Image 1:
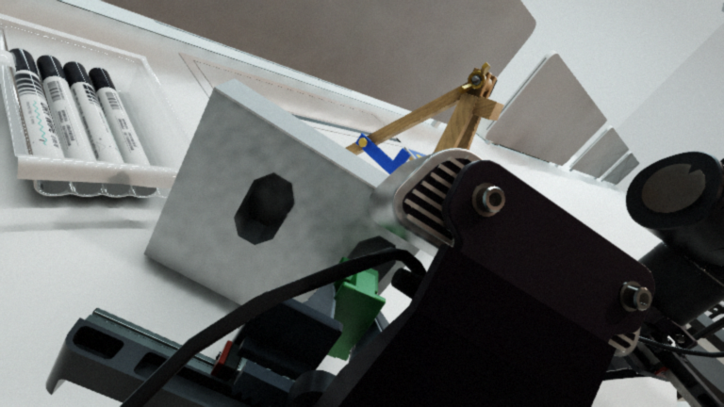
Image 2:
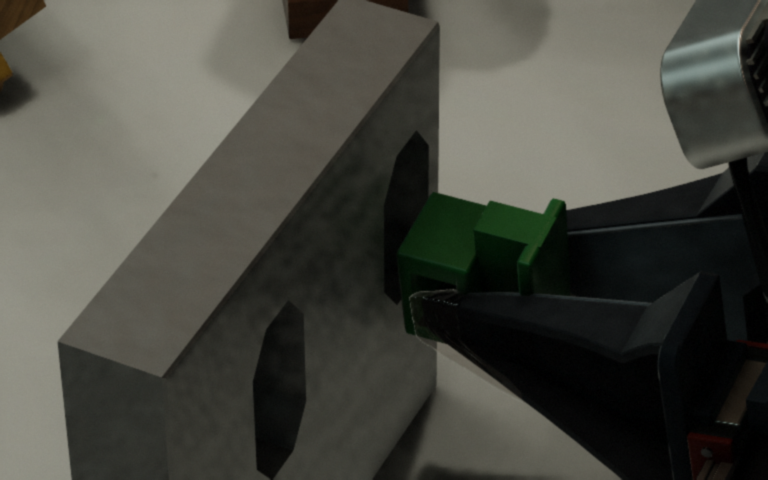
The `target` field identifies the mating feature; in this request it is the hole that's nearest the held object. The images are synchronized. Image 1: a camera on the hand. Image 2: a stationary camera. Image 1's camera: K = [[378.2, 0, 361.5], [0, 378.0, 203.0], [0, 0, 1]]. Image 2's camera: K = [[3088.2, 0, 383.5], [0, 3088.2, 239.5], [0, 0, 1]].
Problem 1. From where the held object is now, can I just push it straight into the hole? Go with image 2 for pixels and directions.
No. Swing the held object's tail end 2.7 deg toward the bottom of the picture, pivoting on its leading end. Move the held object 0.009 m toward the top of the picture and 0.004 m toward the viewer. Then slide it straight in.
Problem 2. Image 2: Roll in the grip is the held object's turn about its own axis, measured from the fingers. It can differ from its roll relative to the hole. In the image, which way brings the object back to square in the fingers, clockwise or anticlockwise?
clockwise
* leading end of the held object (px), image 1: (350, 281)
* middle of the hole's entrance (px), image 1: (364, 268)
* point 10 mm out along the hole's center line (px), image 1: (362, 279)
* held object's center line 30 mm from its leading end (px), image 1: (345, 320)
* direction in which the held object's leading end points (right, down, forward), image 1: [0.05, -0.44, 0.89]
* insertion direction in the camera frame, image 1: [0.10, -0.45, 0.89]
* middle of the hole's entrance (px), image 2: (406, 219)
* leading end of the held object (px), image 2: (417, 261)
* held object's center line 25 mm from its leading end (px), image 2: (517, 288)
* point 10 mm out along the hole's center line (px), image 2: (445, 231)
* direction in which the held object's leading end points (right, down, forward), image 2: [-0.91, -0.24, 0.33]
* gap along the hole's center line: 0.004 m
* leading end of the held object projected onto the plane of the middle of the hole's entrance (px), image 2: (400, 256)
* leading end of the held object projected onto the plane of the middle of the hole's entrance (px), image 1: (351, 276)
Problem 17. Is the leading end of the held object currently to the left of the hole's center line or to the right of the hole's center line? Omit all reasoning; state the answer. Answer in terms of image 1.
left
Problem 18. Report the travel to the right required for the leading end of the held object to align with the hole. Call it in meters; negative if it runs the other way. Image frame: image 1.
+0.007
